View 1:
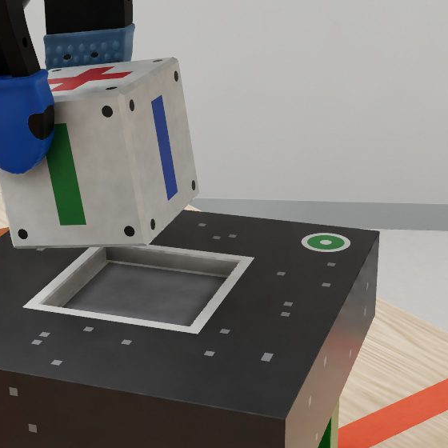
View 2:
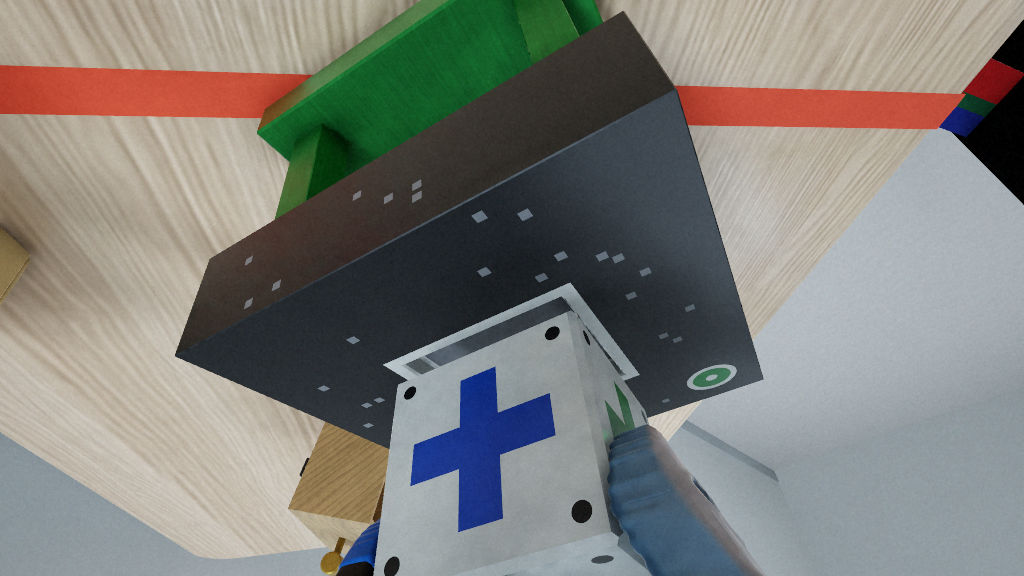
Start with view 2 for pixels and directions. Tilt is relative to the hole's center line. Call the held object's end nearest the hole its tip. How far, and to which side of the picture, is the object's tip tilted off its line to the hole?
3° to the right

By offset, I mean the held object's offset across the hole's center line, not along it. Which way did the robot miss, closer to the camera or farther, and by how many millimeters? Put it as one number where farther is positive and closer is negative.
-15.5 mm

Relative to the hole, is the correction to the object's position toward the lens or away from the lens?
Away from the lens

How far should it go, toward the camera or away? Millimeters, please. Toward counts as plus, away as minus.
-15.5 mm

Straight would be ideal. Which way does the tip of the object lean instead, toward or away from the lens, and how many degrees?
Away from the lens, 8°

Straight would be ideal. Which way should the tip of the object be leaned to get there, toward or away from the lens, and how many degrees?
Toward the lens, 8°

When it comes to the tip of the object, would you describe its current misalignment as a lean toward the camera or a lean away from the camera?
Away
